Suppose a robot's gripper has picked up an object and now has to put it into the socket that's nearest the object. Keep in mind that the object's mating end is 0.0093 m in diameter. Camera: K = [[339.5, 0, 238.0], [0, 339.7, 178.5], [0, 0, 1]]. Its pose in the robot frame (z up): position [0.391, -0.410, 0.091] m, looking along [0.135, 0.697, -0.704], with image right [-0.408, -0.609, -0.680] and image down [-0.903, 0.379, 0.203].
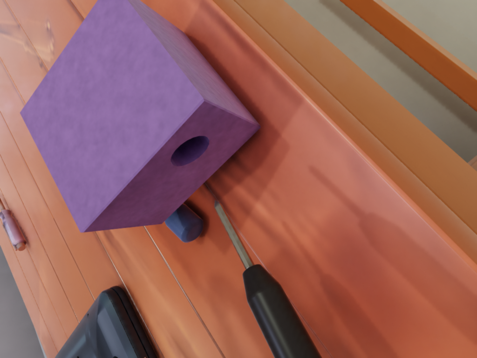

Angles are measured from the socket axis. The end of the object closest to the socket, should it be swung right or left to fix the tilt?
It should be swung left.
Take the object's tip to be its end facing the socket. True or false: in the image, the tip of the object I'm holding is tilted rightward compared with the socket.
True
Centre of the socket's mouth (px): (190, 151)
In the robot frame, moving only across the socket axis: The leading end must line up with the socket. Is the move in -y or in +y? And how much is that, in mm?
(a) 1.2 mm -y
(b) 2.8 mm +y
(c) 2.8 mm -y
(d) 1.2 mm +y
c
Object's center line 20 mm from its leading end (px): (246, 260)
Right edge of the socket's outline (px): (208, 138)
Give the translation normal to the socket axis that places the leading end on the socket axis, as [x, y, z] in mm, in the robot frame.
[0.8, -2.8, -0.3]
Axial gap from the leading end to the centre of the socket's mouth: 16.0 mm
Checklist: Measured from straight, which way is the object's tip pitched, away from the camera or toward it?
The tip is pitched 9° away from the camera.
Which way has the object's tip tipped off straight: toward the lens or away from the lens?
Away from the lens, by 9°.
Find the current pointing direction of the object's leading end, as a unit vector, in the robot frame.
[0.93, 0.32, -0.18]
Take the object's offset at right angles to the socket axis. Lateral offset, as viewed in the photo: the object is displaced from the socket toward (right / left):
Left
